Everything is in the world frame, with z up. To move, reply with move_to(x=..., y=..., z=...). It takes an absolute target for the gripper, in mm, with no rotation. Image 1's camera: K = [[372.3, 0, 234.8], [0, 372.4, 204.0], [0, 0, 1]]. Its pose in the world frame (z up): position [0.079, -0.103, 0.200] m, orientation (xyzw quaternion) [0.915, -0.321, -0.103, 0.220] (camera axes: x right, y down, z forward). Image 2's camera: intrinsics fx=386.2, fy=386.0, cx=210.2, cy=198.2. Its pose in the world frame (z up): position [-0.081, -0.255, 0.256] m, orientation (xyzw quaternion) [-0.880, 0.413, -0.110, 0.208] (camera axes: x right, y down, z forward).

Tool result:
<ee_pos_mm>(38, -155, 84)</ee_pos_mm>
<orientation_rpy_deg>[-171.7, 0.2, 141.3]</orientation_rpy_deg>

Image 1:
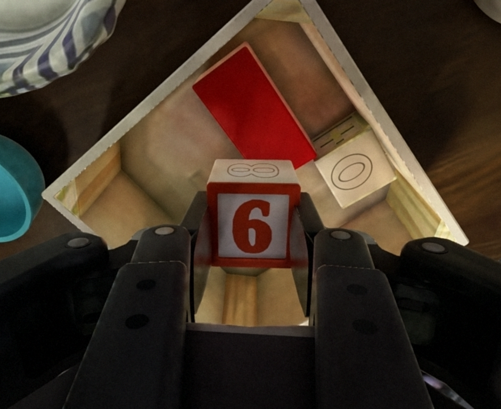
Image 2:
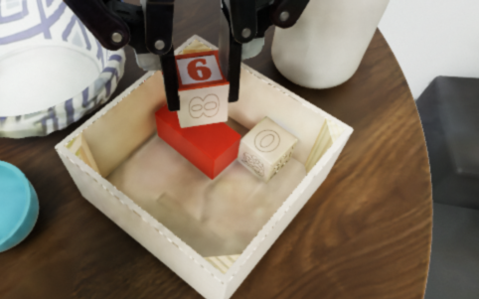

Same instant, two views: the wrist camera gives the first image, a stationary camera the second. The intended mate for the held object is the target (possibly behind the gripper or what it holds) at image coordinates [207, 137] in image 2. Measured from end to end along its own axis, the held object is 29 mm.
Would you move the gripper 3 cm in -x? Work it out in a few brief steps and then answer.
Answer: Now at (38, -155, 84)
Move by (-30, 0, 0)
x: 38 - 30 = 8
y: -155 + 0 = -155
z: 84 + 0 = 84
Answer: move_to(x=8, y=-155, z=84)
